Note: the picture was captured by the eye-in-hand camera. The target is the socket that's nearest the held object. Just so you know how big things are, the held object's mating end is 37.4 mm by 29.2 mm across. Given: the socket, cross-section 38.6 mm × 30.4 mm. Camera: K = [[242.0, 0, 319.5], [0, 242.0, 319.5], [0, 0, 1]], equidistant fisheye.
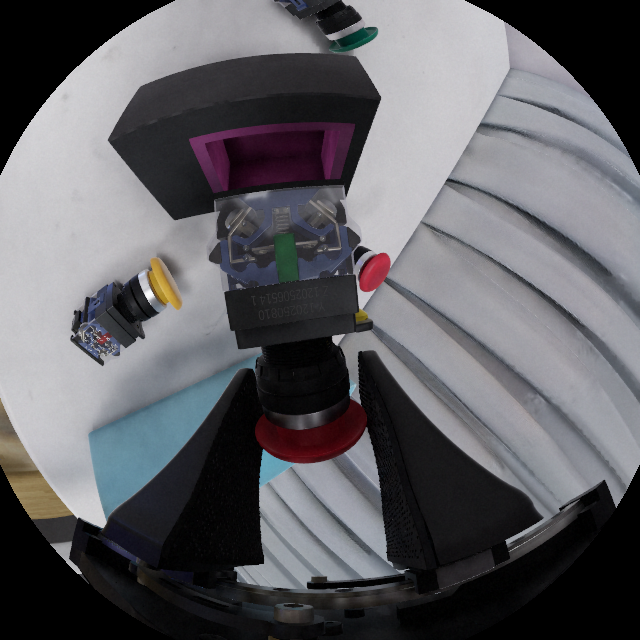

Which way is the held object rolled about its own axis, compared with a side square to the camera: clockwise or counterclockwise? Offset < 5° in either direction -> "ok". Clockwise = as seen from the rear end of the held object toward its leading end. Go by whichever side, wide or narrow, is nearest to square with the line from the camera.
ok

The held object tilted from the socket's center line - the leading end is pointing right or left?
left

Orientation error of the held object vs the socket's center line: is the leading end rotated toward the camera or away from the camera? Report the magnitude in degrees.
toward, 17°

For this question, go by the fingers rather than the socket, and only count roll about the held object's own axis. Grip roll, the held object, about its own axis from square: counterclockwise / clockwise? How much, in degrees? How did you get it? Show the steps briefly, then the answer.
Across its leading end, its midline runs from (224, 209) to (333, 196)
Square in the fingers, that would run from (227, 211) to (334, 193)
So it's rolled about 11° clockwise
=> clockwise, 11°

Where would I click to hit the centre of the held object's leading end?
(278, 200)

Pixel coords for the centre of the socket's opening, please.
(274, 166)

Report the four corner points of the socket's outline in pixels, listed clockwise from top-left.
(204, 143), (340, 130), (327, 189), (227, 199)

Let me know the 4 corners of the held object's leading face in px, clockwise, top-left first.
(211, 193), (345, 178), (324, 209), (233, 220)

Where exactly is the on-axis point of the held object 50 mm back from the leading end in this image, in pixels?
(299, 364)

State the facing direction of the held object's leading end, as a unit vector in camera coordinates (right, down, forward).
[-0.12, -0.98, -0.19]

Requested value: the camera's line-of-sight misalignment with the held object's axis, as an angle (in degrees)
72°

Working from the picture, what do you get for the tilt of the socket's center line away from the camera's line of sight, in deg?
47°

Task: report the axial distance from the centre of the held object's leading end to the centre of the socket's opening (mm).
15.2 mm

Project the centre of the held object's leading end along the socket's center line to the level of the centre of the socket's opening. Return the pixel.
(276, 164)
